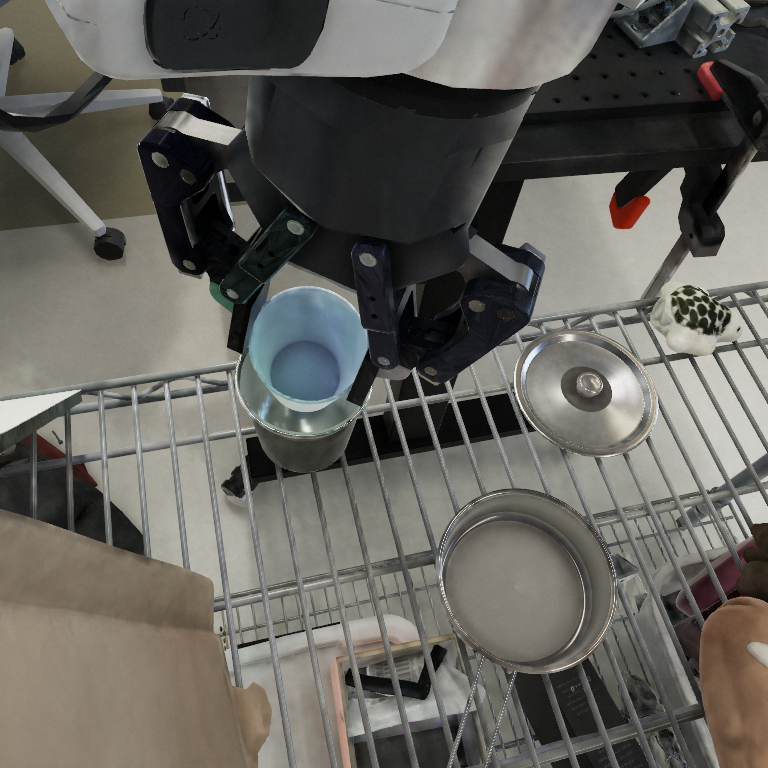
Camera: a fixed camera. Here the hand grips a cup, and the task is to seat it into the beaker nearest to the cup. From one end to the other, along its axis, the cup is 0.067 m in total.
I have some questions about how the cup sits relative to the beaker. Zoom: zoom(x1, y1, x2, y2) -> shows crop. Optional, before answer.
zoom(170, 230, 450, 510)
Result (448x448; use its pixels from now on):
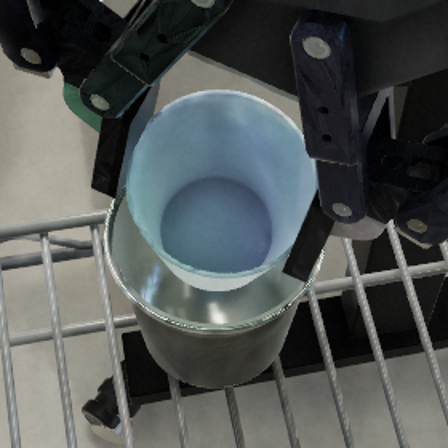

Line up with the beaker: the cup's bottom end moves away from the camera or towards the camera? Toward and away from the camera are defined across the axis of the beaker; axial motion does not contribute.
away

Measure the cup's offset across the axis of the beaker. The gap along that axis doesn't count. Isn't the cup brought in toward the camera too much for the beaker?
Yes

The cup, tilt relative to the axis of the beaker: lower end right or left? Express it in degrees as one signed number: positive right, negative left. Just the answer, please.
-2

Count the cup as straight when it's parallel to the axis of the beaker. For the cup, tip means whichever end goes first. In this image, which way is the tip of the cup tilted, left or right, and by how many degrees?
Left, 2 degrees

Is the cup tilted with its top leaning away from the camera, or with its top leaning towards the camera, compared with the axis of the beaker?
towards

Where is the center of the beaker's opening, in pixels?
(215, 231)

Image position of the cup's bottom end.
(216, 232)

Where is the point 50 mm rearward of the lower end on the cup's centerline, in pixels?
(222, 193)

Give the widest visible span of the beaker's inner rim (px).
213 px

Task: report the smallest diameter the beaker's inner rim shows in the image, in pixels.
182 px

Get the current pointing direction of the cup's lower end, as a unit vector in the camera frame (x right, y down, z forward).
[-0.14, 0.21, 0.97]

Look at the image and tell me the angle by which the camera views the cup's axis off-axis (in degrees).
13°

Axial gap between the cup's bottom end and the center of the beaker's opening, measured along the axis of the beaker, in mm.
7.6 mm

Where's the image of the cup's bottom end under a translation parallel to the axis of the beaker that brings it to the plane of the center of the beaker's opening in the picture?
(216, 244)

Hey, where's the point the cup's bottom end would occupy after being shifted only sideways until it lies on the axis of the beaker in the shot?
(215, 219)
